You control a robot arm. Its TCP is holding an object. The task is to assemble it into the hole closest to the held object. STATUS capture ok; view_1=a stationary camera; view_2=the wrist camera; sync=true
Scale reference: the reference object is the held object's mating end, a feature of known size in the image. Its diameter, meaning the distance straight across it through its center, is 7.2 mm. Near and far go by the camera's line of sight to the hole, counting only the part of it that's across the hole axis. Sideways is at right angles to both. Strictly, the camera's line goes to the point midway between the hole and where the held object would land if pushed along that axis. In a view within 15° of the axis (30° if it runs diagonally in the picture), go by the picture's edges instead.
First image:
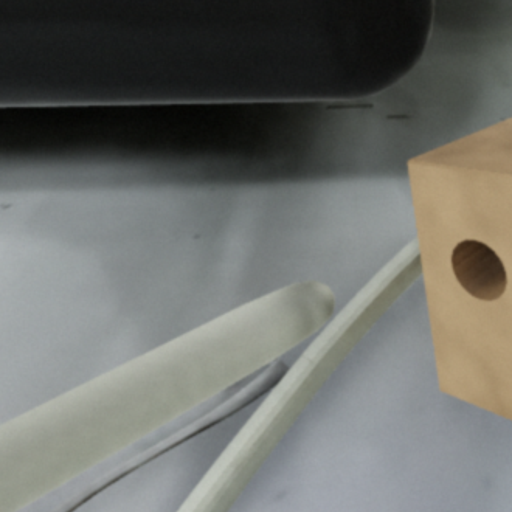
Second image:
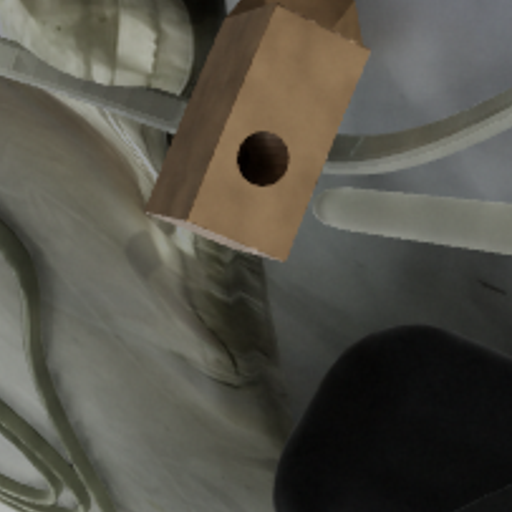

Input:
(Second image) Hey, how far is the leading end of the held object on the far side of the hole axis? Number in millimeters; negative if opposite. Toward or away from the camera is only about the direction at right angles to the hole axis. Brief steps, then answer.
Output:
The second image: leading end at (322, 205), hole at (263, 158)
The first image: leading end at (328, 294), hole at (478, 270)
Let g be the gap along the axis, d the offset away from the second image's camera, and s the offset downward in the second image
s ≈ 7.7 mm
In the second image it looks 10.8 mm out along the axis: 0.3 g + 0.95 d - 0.05 s = 10.8
In the first image it looks 16.6 mm out along the axis: 0.73 g + 0.63 d - 0.27 s = 16.6
Solving: g = 21.2 mm, d = 5.1 mm
Answer: 5.1
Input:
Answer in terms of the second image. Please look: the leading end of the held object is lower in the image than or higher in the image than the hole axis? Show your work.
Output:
Leading end at (322, 205), hole at (263, 158)
Gap along the axis ≈ 21.2 mm
Pushed straight in, it lands at (284, 201)
Its miss has a component of 40.6 px down in the image
Scale that way ≈ 5.28 px/mm
Offset = 40.6 / 5.28 = 7.7 mm
Answer: lower
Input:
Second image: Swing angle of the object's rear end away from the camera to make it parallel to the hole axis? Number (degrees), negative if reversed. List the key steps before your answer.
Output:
Leading end at (322, 205)
50 mm back along its center line: (488, 226)
If it were straight, that would be at (443, 221)
The difference has a component of 46.7 px farther from the camera
At about 6.24 px/mm, that's 46.7 / 6.24 = 7.5 mm
Its rear end leans asin(7.5 / 50) = 9° that way, so its leading end points closer to the camera
Answer: -9
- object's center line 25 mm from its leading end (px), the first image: (86, 425)
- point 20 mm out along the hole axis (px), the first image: (383, 343)
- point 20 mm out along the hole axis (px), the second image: (297, 159)
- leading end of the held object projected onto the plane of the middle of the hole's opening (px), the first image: (438, 228)
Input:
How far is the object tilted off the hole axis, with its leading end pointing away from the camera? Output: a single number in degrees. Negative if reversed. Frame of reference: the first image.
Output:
-8
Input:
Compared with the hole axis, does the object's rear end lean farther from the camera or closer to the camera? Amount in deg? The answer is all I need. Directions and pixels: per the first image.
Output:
farther, 8°
